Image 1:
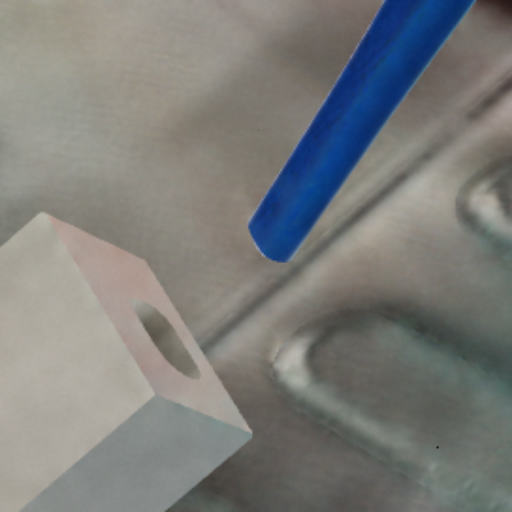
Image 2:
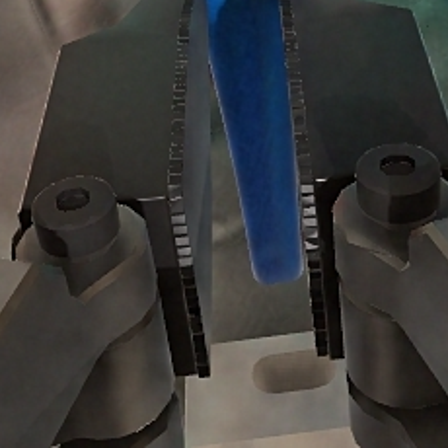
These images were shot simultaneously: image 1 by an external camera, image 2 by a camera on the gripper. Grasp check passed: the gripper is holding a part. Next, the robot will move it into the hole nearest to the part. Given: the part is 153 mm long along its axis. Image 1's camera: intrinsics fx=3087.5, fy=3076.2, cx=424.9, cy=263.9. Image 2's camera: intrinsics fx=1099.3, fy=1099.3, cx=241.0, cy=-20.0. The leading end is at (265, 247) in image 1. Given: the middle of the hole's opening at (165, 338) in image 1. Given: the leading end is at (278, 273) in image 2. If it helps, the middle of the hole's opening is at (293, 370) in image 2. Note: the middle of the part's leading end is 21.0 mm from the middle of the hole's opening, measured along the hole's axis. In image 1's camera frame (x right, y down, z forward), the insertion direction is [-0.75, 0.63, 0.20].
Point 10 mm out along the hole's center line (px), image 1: (214, 296)
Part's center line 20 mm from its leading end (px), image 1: (326, 153)
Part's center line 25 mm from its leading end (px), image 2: (267, 192)
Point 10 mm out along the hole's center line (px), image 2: (287, 324)
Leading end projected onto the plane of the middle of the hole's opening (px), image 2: (292, 373)
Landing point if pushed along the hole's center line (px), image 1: (162, 335)
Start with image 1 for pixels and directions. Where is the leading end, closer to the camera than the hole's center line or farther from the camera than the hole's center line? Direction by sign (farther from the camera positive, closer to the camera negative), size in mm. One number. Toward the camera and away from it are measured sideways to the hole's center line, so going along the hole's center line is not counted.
-0.4
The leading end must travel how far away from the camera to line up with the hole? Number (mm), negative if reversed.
0.4
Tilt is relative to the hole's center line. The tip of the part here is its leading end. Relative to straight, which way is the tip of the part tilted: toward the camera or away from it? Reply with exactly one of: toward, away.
away
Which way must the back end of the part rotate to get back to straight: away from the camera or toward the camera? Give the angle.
Away from the camera, 24°
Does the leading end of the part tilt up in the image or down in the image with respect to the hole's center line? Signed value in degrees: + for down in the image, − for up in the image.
13
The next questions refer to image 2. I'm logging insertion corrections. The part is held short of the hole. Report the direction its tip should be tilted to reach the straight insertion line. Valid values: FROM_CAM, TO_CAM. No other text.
TO_CAM
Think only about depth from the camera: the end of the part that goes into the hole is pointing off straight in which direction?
Away from the camera
